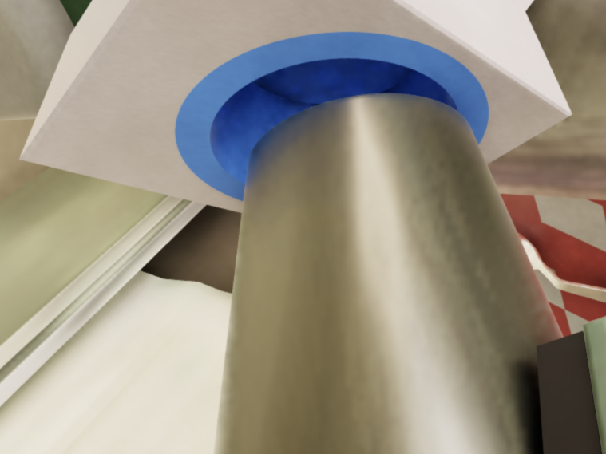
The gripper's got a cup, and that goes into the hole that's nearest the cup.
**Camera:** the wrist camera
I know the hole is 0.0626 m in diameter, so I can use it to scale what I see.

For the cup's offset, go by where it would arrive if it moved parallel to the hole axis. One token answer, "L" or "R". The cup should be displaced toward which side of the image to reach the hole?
L
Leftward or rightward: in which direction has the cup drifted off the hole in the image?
Rightward
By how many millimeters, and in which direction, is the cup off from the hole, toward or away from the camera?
3 mm toward the camera
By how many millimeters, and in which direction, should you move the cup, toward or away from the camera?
3 mm away from the camera
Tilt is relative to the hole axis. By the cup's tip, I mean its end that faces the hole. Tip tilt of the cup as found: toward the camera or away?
As found, the tip is tilted 2° toward the camera.
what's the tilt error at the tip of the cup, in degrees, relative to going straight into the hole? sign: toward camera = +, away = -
+2°
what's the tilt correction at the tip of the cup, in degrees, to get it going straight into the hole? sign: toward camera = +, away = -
-2°
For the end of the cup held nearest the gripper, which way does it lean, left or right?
right
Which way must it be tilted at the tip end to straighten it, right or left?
right
